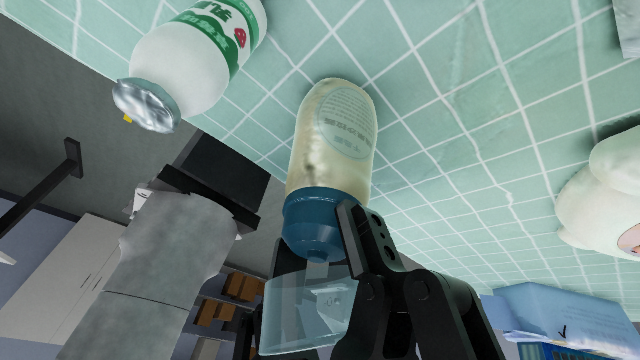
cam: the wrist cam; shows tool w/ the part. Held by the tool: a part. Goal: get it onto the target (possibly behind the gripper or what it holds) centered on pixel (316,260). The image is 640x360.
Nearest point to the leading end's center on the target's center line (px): [313, 277]

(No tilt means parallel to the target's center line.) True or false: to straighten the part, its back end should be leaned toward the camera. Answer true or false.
true

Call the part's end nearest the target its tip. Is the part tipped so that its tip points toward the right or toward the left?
Its tip points toward the left.

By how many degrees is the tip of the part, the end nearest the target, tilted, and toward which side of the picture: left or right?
18° to the left
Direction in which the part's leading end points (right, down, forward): [-0.16, -0.84, 0.52]
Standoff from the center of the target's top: 8.7 mm
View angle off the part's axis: 81°
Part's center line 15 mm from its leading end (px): [318, 312]

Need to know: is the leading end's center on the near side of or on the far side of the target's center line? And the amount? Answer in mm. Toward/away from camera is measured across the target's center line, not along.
0.3 mm to the near side
